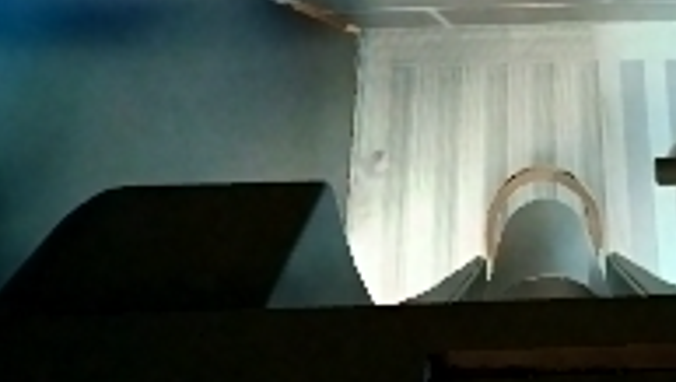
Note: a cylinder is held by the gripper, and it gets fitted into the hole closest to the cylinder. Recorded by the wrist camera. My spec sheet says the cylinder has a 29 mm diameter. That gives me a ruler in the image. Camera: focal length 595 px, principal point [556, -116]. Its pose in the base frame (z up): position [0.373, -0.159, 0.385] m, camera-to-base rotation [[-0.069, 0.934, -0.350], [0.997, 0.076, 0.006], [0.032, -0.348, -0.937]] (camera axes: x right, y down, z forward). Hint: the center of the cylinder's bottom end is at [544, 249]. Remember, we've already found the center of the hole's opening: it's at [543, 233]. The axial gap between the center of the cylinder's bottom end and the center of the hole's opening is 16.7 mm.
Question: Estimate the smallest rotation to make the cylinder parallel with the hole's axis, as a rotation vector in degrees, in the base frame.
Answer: [0, -1, 0]
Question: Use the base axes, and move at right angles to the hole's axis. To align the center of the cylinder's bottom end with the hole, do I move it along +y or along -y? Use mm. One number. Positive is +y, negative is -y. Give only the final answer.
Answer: -0.2
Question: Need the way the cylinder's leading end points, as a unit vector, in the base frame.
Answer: [-0.01, 0.00, -1.00]
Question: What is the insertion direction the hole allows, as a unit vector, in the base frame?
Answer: [0.00, 0.00, -1.00]
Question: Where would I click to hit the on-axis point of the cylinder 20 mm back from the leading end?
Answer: [545, 266]
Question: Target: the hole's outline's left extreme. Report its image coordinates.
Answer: [495, 233]
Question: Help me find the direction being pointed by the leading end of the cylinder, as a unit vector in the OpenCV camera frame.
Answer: [-0.03, 0.34, 0.94]
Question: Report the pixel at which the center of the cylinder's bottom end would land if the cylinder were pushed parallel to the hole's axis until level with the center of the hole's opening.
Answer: [544, 238]
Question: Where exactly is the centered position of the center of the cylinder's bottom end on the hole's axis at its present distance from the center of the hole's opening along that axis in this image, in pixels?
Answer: [544, 244]
